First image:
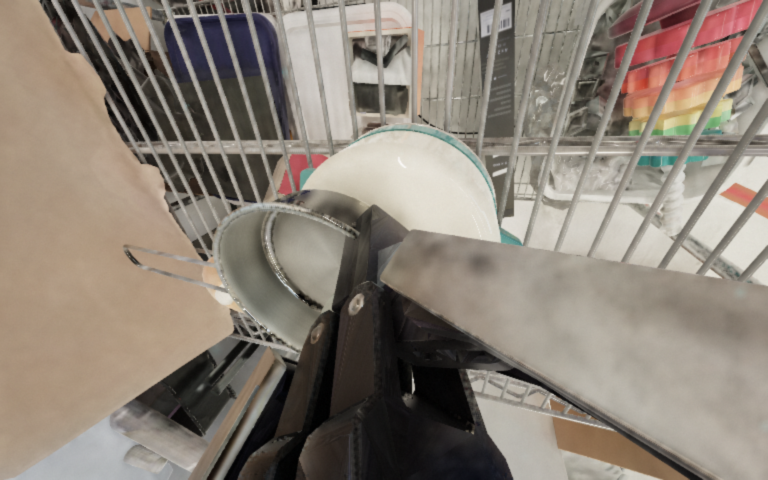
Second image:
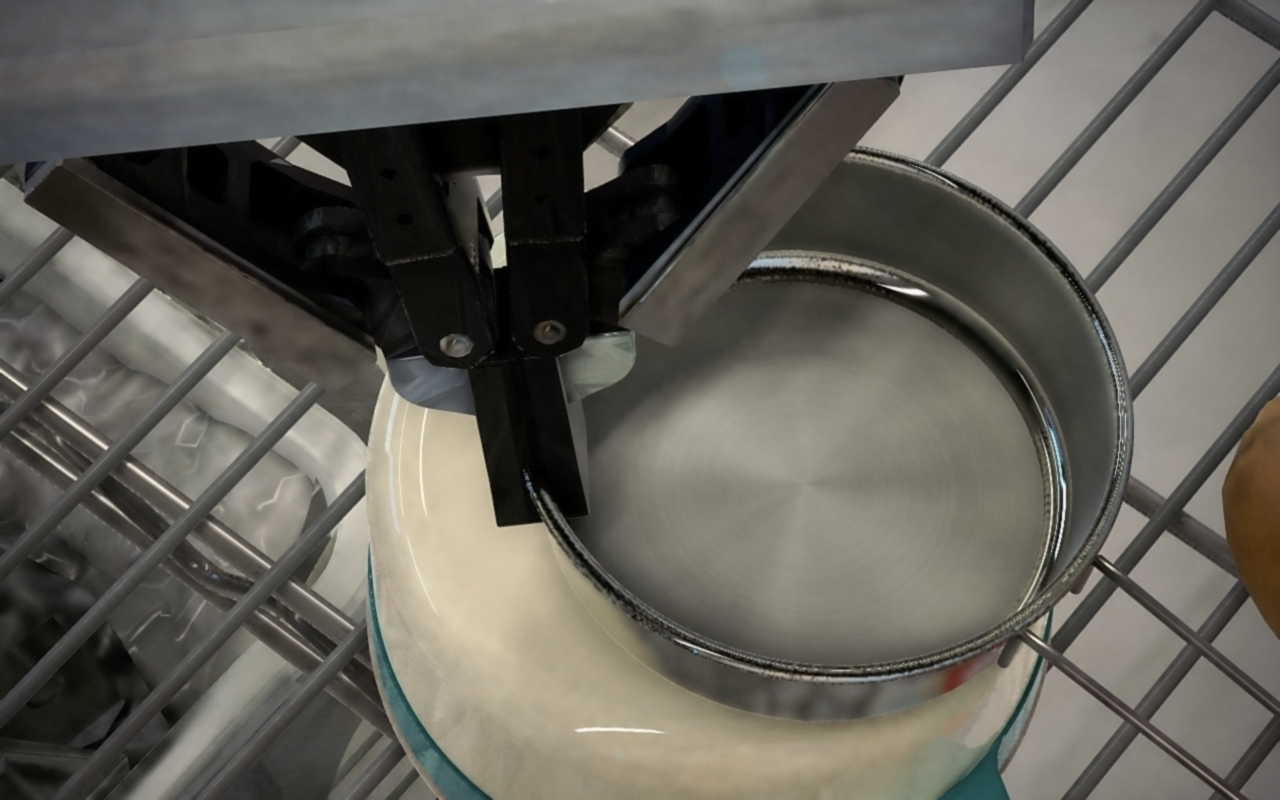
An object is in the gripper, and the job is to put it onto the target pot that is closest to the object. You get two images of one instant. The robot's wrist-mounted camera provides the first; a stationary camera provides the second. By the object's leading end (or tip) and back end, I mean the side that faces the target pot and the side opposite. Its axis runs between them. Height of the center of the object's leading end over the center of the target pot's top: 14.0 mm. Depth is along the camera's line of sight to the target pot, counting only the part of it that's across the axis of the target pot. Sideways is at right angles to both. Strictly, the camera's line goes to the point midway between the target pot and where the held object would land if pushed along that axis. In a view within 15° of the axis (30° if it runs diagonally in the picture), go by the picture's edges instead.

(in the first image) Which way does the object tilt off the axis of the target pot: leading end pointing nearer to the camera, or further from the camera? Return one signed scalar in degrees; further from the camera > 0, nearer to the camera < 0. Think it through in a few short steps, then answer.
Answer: If it were straight, the object would be seen about 46° from end-on
It's seen about 49° from end-on
Its back end leans 49 - 46 = 3° further from the camera, so its leading end points nearer to the camera
Answer: -3
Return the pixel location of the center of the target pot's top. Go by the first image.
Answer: (384, 259)
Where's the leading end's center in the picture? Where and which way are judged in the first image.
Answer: (340, 264)
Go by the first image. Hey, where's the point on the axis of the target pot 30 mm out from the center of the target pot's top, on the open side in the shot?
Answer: (367, 297)
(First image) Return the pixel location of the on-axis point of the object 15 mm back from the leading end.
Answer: (326, 284)
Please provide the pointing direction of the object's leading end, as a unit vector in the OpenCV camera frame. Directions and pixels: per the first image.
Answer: [0.30, -0.56, 0.78]
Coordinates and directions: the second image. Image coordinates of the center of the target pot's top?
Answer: (719, 444)
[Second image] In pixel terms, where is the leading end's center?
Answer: (804, 488)
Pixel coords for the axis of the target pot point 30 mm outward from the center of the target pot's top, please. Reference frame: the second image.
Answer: (725, 354)
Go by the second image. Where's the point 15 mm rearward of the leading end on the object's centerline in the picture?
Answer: (814, 442)
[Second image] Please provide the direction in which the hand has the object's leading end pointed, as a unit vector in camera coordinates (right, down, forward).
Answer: [-0.07, 0.51, 0.86]
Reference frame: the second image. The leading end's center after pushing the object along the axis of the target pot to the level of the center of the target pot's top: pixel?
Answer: (800, 527)
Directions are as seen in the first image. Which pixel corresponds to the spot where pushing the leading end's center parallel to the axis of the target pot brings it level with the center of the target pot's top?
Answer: (350, 250)
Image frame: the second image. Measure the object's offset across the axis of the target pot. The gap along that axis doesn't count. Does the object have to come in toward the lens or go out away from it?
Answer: out
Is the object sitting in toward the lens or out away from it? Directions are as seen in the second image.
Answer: in
